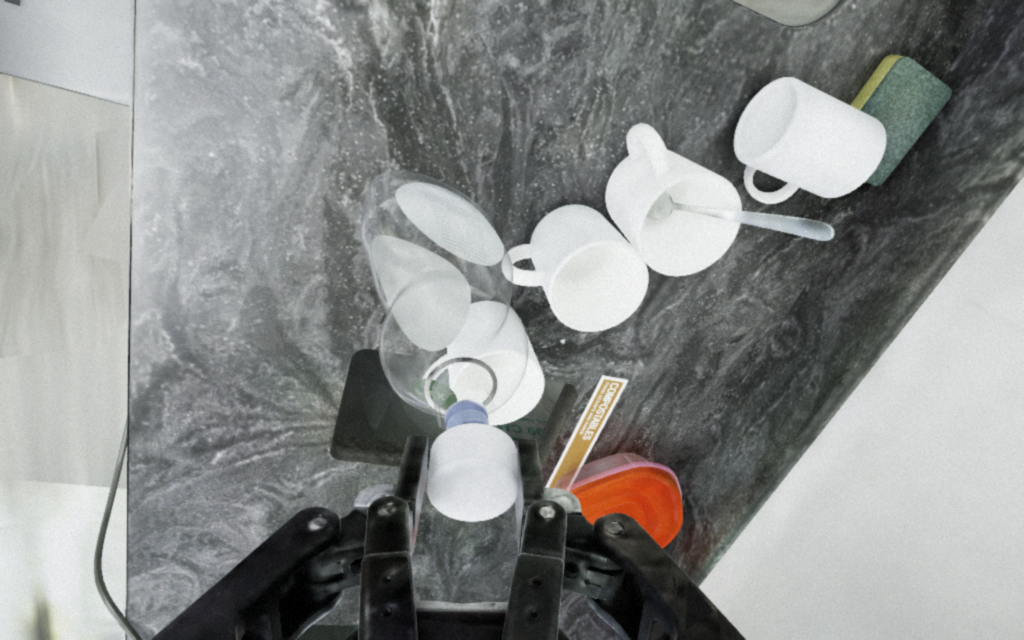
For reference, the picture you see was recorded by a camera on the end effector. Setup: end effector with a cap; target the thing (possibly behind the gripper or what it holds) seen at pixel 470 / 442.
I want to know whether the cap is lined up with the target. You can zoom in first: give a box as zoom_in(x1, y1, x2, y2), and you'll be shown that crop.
zoom_in(400, 370, 530, 500)
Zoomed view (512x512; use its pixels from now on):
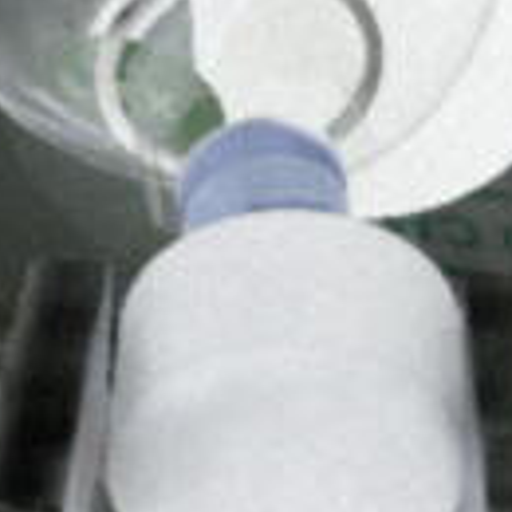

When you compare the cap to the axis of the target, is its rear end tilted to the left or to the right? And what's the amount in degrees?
Left, 8 degrees

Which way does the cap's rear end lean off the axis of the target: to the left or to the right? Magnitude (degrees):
Left, 8 degrees

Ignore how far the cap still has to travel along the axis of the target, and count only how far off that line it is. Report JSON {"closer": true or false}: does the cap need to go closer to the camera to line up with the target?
{"closer": false}
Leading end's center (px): [291, 335]
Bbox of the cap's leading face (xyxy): [120, 208, 461, 451]
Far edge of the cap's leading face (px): [308, 451]
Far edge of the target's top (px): [288, 360]
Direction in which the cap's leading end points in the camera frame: [-0.04, -0.53, 0.85]
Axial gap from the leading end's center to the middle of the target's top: 9.0 mm
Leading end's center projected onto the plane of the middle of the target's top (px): [280, 267]
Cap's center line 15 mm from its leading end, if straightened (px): [310, 460]
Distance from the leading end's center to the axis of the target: 2.3 mm
